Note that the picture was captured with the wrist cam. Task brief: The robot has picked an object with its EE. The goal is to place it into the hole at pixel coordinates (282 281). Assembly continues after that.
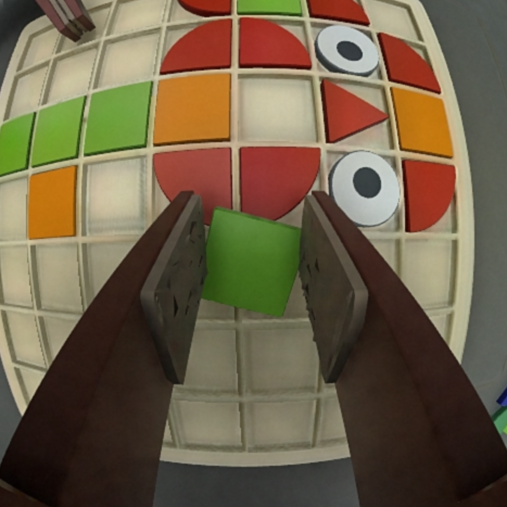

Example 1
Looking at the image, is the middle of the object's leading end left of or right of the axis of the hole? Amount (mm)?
10.1 mm left
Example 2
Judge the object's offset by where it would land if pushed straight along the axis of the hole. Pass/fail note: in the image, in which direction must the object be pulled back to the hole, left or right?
Right
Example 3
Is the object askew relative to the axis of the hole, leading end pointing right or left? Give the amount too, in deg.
0.0°
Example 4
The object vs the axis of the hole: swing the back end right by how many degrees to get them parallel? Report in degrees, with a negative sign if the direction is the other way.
0.0
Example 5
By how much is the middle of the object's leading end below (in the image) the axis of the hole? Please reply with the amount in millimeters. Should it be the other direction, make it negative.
-7.0
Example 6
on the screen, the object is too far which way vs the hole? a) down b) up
b
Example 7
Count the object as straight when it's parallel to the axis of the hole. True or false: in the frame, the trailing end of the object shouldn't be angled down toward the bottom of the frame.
True
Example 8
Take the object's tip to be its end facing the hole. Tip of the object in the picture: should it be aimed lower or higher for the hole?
lower
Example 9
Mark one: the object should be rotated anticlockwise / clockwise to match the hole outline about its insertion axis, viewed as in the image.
anticlockwise
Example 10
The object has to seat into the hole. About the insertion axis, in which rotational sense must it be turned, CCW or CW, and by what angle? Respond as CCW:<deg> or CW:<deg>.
CCW:15.5
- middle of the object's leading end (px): [250, 261]
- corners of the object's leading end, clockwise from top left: [216, 205], [306, 229], [280, 311], [197, 291]
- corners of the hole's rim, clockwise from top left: [239, 239], [323, 238], [321, 320], [241, 323]
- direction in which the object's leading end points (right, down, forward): [-0.02, -0.25, 0.97]
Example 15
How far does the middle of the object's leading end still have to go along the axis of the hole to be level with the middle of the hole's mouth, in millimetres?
Can't tell exactly when looking along the axis: probably 2 to 13 mm. A look from the side would settle it.
